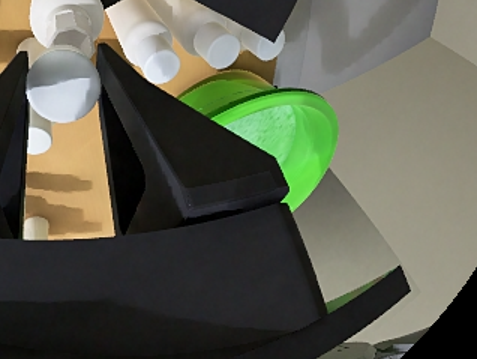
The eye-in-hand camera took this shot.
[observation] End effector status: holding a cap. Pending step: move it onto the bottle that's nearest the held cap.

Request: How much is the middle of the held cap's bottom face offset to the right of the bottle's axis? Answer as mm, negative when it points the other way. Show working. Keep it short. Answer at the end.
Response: Leading end at (62,76), bottle at (71,48)
Gap along the axis ≈ 8.2 mm
Pushed straight on, it lands at (61,65)
Its miss has a component of 12.0 px to the left
Scale that way ≈ 2.47 px/mm
Offset = 12.0 / 2.47 = 4.9 mm
Answer: -4.9

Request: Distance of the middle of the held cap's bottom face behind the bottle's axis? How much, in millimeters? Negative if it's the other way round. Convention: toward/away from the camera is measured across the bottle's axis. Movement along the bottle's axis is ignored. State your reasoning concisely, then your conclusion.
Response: Leading end at (62,76), bottle at (71,48)
Gap along the axis ≈ 8.2 mm
Pushed straight on, it lands at (61,65)
Its miss has a component of 16.3 px away from the viewer
Scale that way ≈ 2.14 px/mm
Offset = 16.3 / 2.14 = 7.6 mm
Answer: +7.6

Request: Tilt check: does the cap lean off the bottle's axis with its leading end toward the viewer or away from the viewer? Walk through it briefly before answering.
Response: If it were straight, the cap would be seen about 33° from end-on
It's seen about 9° from end-on
Its tail end leans 33 - 9 = 24° toward the viewer, so its leading end points away from the viewer
Answer: away
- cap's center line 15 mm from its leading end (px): (62,83)
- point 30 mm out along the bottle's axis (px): (78,91)
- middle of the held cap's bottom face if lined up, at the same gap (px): (73,58)
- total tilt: 24°
